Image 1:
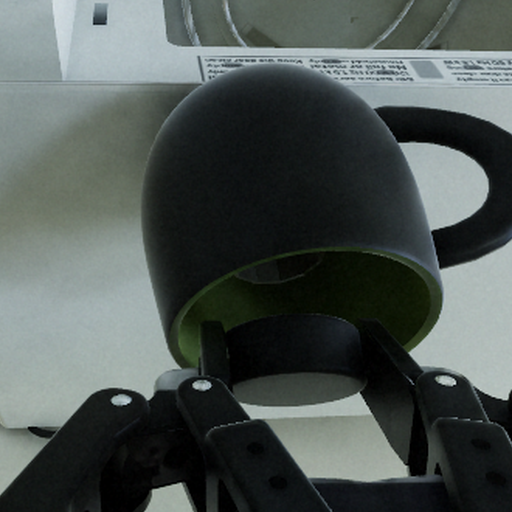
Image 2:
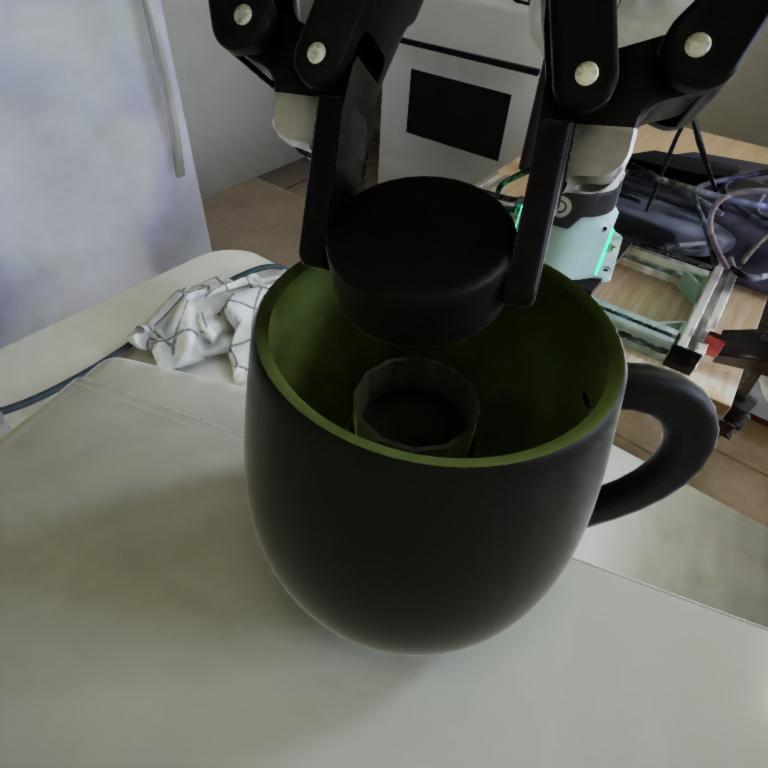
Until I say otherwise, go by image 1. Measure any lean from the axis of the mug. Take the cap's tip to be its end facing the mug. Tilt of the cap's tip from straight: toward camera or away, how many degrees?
Toward, 10°

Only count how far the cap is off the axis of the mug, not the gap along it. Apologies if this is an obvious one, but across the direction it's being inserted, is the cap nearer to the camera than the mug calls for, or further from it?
nearer

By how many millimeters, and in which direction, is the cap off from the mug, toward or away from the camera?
8.3 mm toward the camera

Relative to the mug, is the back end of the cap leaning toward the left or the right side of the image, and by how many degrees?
Toward the left side, 6 degrees

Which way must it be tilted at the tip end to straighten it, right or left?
left

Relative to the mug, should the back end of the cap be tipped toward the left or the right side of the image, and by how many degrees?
Toward the right side, 6 degrees

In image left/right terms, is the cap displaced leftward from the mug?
Yes
